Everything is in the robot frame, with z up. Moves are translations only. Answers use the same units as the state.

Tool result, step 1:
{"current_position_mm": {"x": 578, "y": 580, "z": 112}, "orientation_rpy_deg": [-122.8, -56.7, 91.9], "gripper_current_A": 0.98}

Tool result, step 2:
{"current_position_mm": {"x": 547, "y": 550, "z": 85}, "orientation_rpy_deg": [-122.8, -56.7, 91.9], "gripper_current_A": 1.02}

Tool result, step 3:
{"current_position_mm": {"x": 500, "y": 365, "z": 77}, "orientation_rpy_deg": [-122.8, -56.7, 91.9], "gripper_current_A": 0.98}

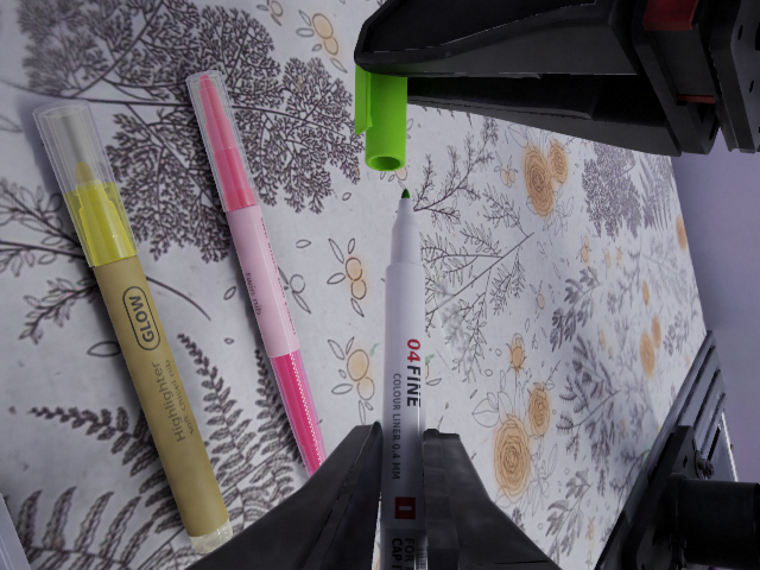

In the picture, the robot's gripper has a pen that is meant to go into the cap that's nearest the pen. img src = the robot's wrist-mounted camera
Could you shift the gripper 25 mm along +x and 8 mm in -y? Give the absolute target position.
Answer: {"x": 525, "y": 357, "z": 77}
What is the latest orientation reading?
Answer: [-122.8, -56.7, 91.9]
